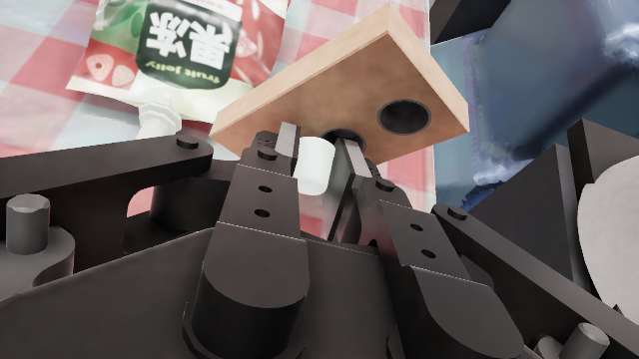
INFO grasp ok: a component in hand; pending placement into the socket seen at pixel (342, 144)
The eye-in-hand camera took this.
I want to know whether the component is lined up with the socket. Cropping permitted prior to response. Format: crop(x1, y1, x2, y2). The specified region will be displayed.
crop(230, 90, 390, 250)
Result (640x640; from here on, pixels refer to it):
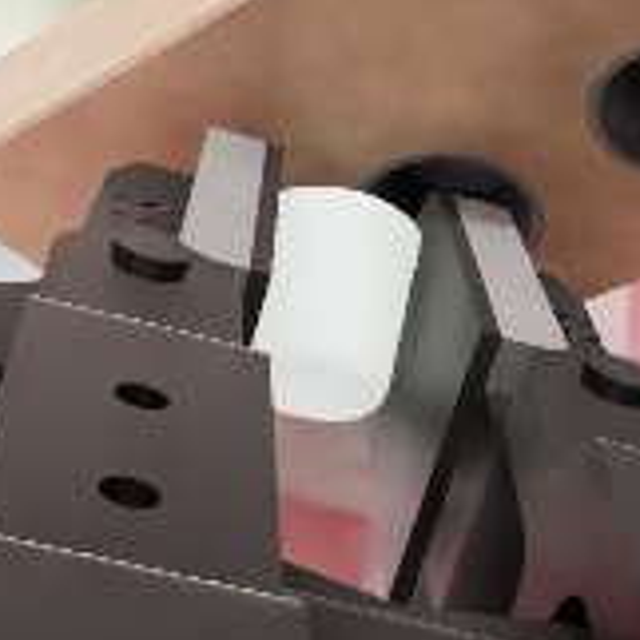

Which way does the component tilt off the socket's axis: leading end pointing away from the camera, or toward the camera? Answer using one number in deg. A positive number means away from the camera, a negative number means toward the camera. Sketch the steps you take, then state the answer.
If it were straight, the component would be seen about 53° from end-on
It's seen about 61° from end-on
Its rear end leans 61 - 53 = 8° away from the camera, so its leading end points toward the camera
So: -8

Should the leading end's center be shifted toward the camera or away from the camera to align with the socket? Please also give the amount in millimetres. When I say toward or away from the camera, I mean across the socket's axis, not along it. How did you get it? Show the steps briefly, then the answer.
Leading end at (341, 229), socket at (449, 216)
Gap along the axis ≈ 6.5 mm
Pushed straight in, it lands at (352, 174)
Its miss has a component of 26.1 px toward the camera
Scale that way ≈ 6.79 px/mm
Offset = 26.1 / 6.79 = 3.8 mm
So: 3.8 mm away

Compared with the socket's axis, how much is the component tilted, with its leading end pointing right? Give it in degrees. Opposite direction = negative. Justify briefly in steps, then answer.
Leading end at (341, 229)
10 mm back along its center line: (320, 328)
If it were straight, that would be at (324, 320)
The difference has a component of 3.3 px left
At about 11.56 px/mm, that's 3.3 / 11.56 = 0.3 mm
Its rear end leans asin(0.3 / 10) = 2° that way, so its leading end points right
So: 2
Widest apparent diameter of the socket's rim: 171 px
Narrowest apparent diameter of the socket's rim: 106 px
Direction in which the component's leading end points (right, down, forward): [0.18, -0.89, 0.42]
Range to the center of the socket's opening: 15.3 cm
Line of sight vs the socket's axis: 52 deg
